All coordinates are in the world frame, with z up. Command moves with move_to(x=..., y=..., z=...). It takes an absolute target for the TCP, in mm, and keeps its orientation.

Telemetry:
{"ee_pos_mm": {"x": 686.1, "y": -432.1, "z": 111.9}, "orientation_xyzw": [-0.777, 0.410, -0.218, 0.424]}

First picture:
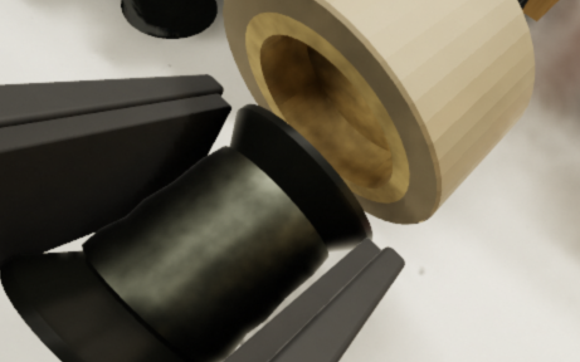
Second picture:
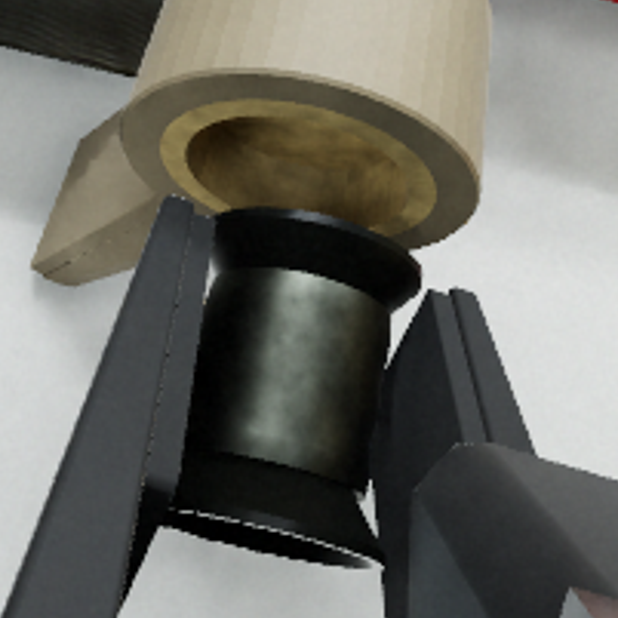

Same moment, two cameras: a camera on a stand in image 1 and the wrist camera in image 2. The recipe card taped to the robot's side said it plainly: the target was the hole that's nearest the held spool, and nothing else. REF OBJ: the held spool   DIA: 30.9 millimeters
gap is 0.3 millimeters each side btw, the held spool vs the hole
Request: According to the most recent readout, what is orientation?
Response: [-0.777, 0.410, -0.218, 0.424]
